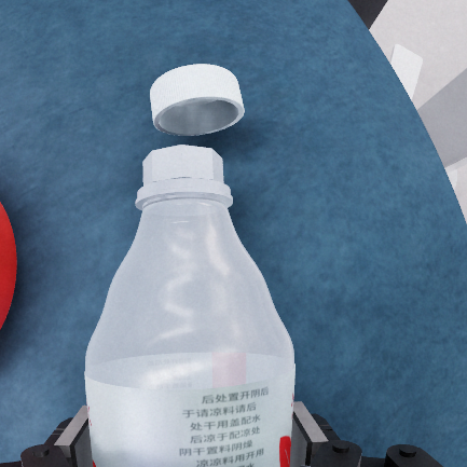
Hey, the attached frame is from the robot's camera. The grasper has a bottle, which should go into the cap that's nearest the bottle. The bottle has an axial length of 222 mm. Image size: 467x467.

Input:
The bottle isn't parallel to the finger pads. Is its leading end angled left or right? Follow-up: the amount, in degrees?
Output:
0 degrees
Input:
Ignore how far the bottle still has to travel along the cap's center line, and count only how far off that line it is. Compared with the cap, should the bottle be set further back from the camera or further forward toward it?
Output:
Further back
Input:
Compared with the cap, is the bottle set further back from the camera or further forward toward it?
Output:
Further forward
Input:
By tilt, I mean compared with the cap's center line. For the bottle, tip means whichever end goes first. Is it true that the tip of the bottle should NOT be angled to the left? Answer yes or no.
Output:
no
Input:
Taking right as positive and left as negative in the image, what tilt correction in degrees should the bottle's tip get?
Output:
-6°
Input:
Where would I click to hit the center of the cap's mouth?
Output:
[199, 117]
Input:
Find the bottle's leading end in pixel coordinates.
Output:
[182, 159]
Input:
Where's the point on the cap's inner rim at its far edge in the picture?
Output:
[200, 132]
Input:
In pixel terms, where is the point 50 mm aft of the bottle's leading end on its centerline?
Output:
[187, 306]
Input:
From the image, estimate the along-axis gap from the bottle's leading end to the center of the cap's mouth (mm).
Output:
15.4 mm
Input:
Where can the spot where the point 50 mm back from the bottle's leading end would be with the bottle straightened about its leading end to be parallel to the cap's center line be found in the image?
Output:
[203, 305]
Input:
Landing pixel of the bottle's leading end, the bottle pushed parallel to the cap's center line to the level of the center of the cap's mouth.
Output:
[176, 119]
